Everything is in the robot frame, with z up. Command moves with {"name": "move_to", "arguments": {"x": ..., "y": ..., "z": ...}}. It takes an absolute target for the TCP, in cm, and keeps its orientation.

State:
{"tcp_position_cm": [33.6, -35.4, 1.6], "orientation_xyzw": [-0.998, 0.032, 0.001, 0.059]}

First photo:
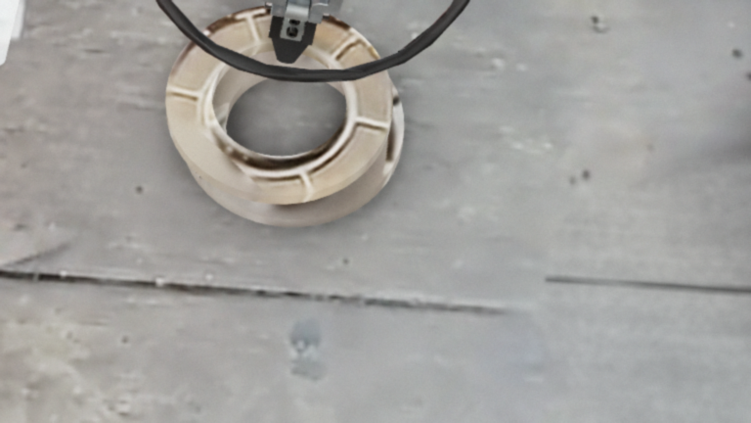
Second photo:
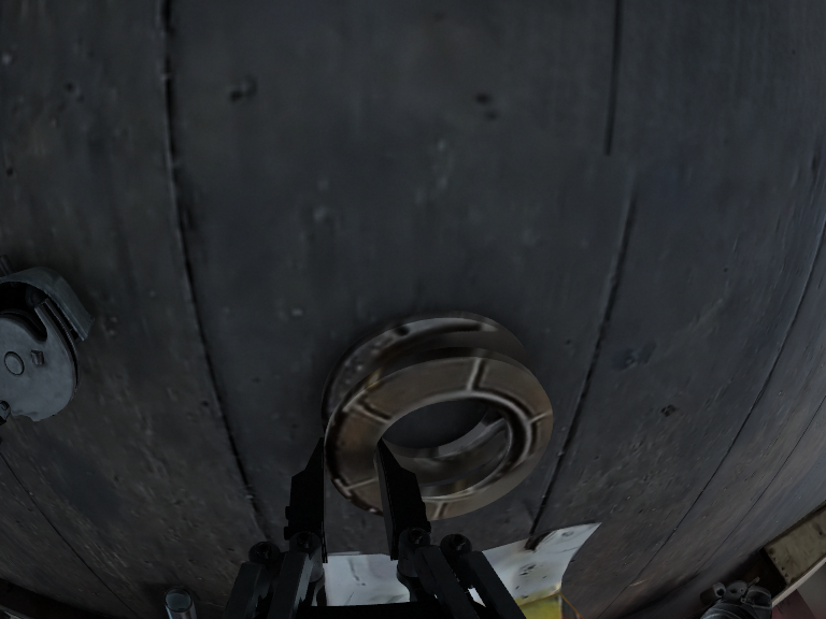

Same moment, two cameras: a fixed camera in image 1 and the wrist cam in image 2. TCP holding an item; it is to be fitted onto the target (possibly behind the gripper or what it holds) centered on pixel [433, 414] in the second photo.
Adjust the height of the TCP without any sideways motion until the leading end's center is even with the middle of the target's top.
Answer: {"name": "move_to", "arguments": {"x": 33.6, "y": -35.4, "z": 0.2}}

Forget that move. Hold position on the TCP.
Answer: {"name": "move_to", "arguments": {"x": 33.6, "y": -35.4, "z": 1.6}}
